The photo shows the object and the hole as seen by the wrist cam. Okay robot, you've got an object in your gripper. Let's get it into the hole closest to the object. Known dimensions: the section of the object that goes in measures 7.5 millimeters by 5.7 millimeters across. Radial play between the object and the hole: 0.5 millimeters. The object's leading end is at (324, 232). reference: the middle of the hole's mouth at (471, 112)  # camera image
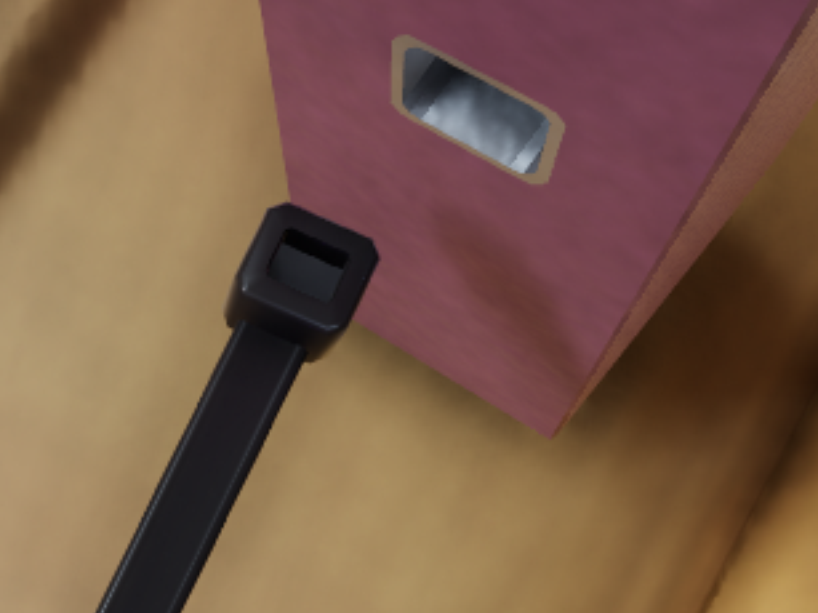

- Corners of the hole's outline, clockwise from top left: (404, 39), (552, 116), (534, 181), (401, 109)
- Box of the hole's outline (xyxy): [401, 39, 552, 181]
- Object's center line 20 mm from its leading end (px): (164, 526)
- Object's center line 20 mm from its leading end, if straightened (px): (127, 507)
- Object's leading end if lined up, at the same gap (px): (389, 225)
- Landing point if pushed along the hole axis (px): (397, 132)

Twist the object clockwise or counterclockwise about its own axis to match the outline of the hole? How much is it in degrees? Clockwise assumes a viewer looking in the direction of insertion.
Counterclockwise, 13 degrees

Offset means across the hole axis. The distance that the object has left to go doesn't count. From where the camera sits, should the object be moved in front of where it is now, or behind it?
in front

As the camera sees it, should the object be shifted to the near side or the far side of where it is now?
the near side

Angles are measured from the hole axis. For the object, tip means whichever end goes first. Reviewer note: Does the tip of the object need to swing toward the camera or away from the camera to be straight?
The tip needs to swing 7° toward the camera.

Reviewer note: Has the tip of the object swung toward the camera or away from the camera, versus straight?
The tip has swung 7° away from the camera.

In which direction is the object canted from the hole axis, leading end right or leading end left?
Left

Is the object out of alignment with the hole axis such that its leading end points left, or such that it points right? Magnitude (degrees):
Left, 7 degrees
